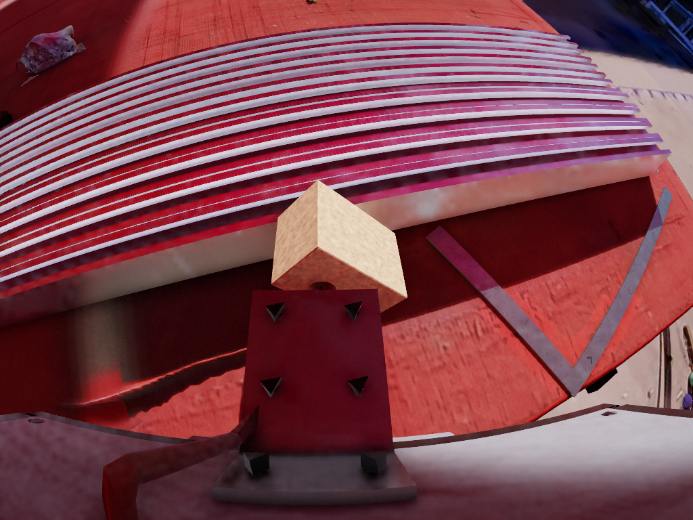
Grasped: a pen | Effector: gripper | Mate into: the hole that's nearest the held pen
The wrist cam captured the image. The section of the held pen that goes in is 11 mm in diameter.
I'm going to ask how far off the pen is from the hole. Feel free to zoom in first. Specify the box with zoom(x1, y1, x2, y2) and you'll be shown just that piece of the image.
zoom(280, 230, 380, 330)
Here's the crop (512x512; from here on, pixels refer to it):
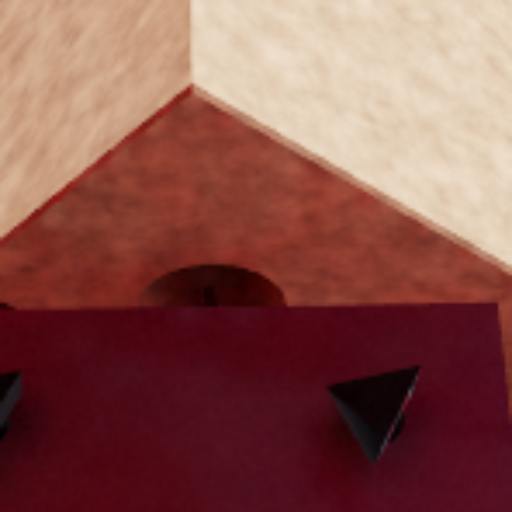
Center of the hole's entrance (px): [212, 309]
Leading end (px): [209, 284]
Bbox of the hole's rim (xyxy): [137, 264, 286, 351]
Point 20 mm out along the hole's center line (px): [215, 480]
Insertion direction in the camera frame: [-0.06, -0.76, 0.65]
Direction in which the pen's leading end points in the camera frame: [-0.04, -0.88, 0.47]
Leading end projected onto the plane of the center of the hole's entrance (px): [209, 274]
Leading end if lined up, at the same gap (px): [212, 319]
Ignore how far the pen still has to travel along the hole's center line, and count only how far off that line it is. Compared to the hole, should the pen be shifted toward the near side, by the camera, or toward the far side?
Toward the far side, 6.0 mm.
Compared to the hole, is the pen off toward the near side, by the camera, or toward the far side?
Toward the near side, 6.0 mm.
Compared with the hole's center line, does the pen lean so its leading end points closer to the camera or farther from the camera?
Closer
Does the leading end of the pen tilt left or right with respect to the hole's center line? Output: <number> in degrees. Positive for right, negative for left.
0.4
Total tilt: 12.2 degrees
